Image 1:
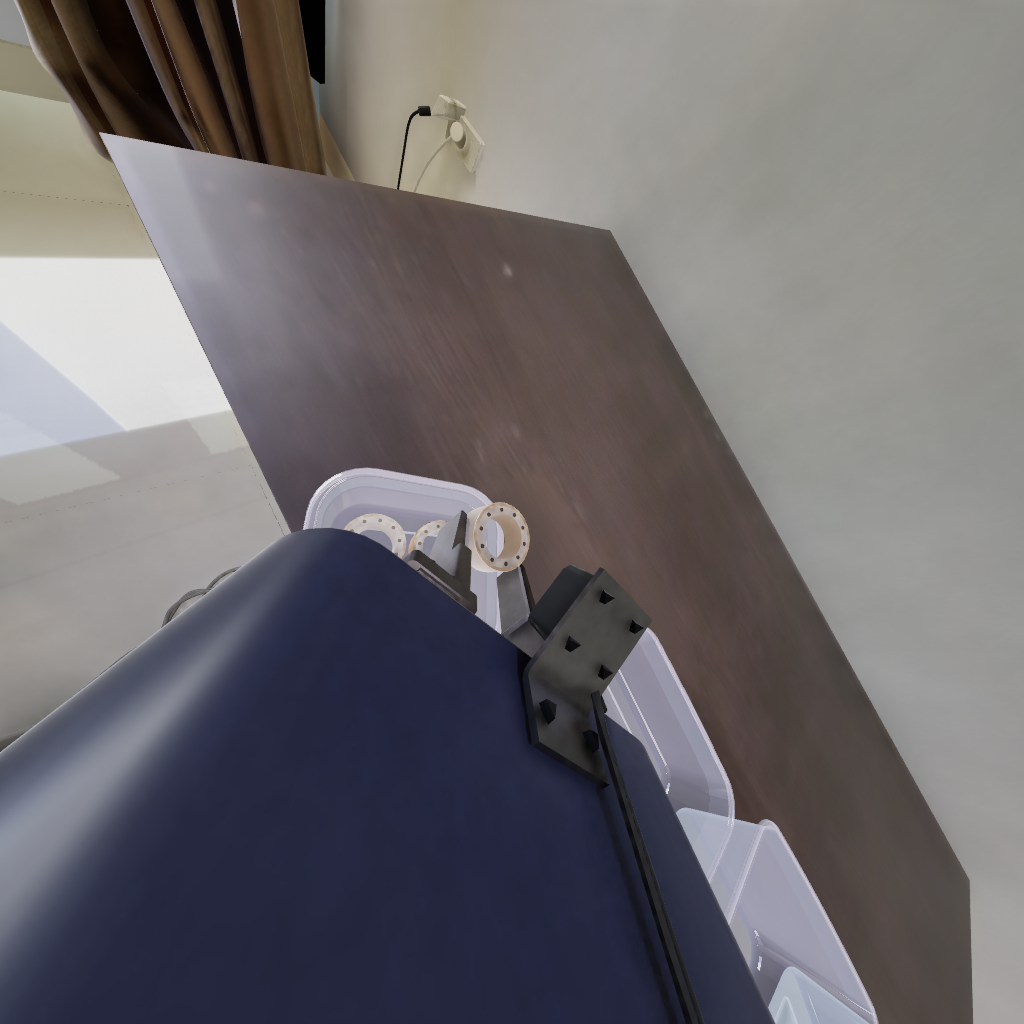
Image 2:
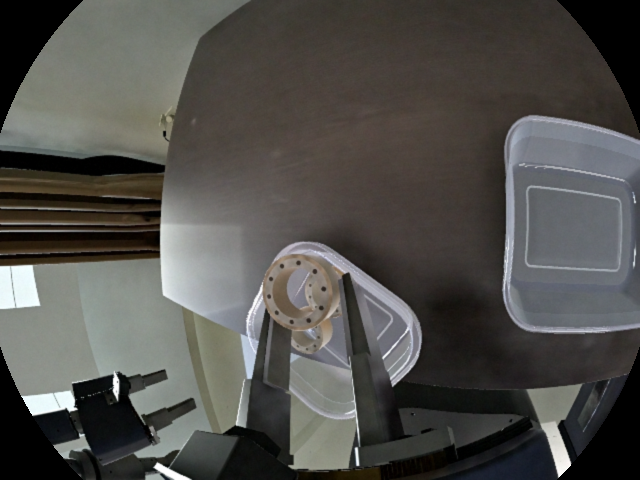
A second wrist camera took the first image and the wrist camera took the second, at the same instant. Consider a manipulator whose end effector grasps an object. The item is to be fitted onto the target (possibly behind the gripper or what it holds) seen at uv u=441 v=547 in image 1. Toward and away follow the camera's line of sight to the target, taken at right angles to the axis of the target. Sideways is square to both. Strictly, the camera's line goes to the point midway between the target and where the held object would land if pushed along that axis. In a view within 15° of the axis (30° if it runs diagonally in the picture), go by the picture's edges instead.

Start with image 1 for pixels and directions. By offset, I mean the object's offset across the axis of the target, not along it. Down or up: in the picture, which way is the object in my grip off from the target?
down
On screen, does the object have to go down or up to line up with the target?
Up
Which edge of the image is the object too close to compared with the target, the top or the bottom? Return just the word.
bottom
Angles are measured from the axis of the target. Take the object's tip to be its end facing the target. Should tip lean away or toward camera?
away
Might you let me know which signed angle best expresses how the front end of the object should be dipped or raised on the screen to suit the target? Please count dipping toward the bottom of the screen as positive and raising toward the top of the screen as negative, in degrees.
+10°
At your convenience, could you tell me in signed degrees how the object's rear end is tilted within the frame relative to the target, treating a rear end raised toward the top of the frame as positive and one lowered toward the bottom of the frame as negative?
-10°
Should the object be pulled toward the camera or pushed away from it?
pulled
